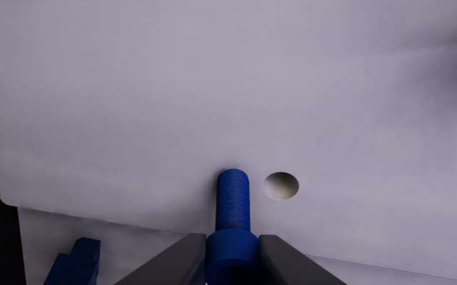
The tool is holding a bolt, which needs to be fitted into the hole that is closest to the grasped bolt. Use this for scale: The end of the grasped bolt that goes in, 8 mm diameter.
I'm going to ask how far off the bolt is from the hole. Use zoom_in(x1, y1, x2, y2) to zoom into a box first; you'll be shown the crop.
zoom_in(150, 65, 370, 285)
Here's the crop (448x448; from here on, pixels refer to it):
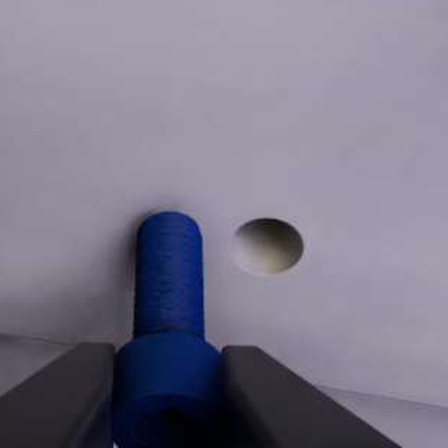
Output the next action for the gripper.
Swing the bolt's rear end 4 deg left and 7 deg closer to the camera, pivoting on its leading end. Move the bolt 0.012 m right and 0.003 m farther from the camera. Then push it straight in.
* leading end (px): (169, 234)
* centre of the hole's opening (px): (266, 247)
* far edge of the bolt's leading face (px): (169, 257)
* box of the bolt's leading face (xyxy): [136, 211, 202, 257]
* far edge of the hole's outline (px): (263, 275)
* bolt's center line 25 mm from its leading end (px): (168, 402)
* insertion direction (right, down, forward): [0.08, -0.55, 0.83]
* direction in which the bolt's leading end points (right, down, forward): [0.01, -0.65, 0.76]
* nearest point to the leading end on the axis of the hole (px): (266, 257)
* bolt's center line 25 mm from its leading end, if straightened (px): (151, 383)
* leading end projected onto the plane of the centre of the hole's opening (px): (170, 225)
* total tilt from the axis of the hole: 8 deg
